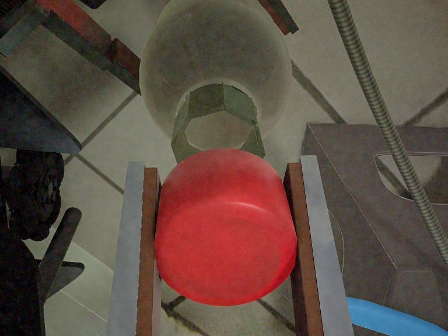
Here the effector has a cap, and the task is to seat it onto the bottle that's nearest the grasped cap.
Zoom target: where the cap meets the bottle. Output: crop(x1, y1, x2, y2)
crop(90, 80, 340, 330)
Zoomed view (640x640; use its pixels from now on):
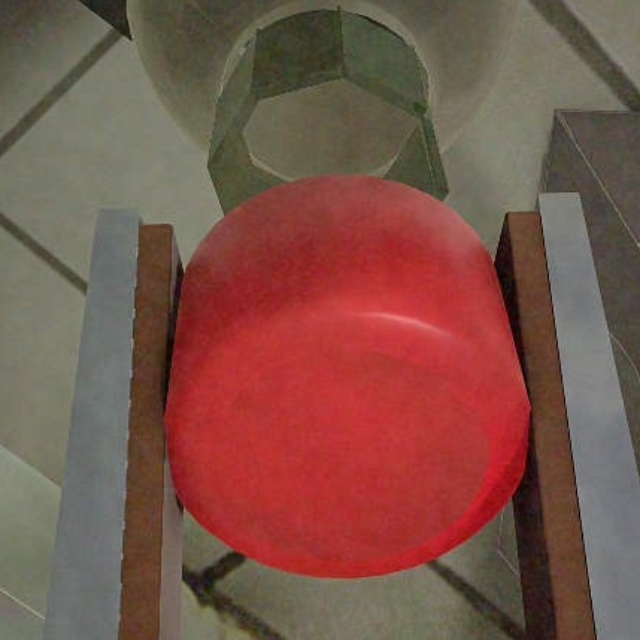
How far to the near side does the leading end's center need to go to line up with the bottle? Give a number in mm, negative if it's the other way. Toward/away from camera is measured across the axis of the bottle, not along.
6.3
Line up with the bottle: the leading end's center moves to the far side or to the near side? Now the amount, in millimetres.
Near side, 6.3 mm
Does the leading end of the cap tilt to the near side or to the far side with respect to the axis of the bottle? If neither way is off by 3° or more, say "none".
Near side
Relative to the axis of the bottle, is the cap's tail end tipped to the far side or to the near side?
Far side
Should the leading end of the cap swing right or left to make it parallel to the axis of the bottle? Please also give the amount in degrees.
Right, 1.2°
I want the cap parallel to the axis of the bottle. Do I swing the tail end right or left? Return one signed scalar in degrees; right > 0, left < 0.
-1.2
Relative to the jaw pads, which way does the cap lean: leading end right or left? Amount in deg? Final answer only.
Left, 0.3°
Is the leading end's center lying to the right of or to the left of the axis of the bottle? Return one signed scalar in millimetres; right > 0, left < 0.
0.8
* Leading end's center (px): [339, 302]
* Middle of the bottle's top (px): [329, 180]
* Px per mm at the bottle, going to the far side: 8.4
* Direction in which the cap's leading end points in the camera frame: [-0.04, -0.53, 0.85]
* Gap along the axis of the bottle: 14.8 mm
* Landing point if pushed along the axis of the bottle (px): [337, 231]
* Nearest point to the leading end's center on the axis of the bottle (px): [330, 247]
